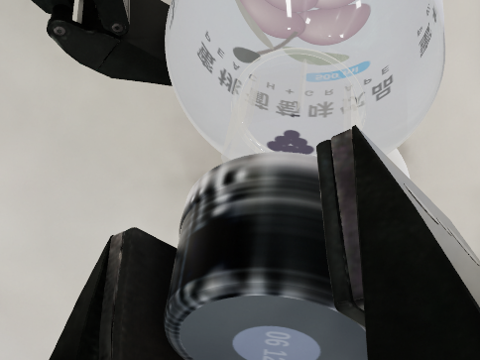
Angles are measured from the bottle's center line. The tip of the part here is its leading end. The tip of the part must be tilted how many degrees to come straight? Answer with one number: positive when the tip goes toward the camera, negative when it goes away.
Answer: -8.3°
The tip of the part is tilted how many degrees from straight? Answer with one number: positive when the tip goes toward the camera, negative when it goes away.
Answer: +8.3°
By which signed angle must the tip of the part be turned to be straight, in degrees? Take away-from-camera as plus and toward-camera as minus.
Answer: +8.3°
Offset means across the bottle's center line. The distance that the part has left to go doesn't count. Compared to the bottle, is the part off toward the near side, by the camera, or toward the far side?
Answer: Toward the near side, 7 mm.
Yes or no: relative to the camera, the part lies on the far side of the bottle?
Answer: No
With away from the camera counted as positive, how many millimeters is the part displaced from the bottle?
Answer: -7 mm
